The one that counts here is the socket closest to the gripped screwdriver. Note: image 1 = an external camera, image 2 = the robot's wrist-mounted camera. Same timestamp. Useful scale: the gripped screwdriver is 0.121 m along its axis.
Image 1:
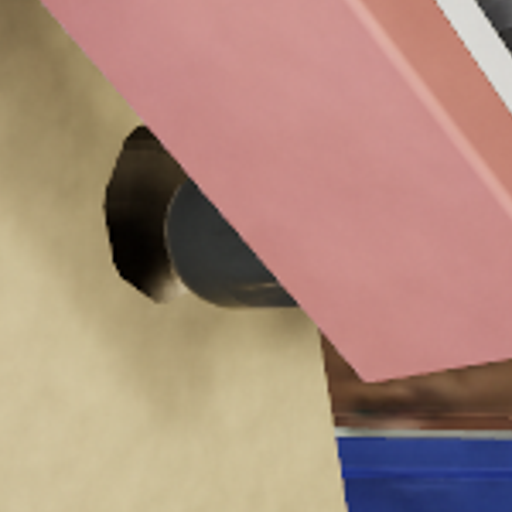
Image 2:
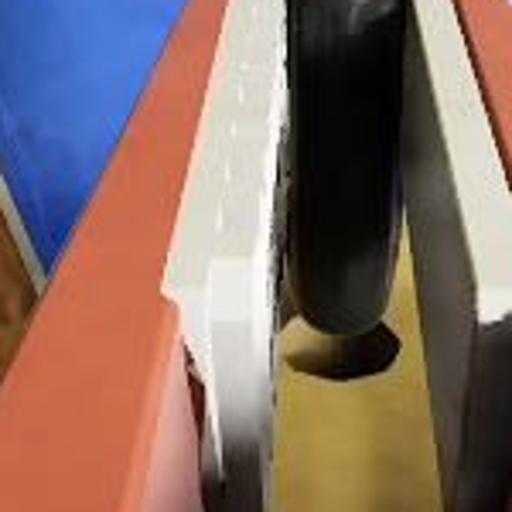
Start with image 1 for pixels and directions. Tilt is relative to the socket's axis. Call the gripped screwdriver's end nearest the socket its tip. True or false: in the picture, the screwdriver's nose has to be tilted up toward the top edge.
True

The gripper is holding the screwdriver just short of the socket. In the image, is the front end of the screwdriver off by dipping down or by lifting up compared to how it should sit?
down

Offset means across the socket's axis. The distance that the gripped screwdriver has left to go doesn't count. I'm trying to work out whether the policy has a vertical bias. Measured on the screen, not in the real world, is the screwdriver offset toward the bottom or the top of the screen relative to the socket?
Bottom

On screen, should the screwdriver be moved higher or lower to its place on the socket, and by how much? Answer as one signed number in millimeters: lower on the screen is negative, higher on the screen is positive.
+2.1 mm

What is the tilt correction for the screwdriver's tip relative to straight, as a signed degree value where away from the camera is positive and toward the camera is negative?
-8.4°

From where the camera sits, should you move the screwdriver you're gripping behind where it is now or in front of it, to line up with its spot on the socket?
In front

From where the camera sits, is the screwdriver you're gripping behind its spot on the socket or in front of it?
Behind

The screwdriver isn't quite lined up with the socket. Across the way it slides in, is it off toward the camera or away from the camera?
away
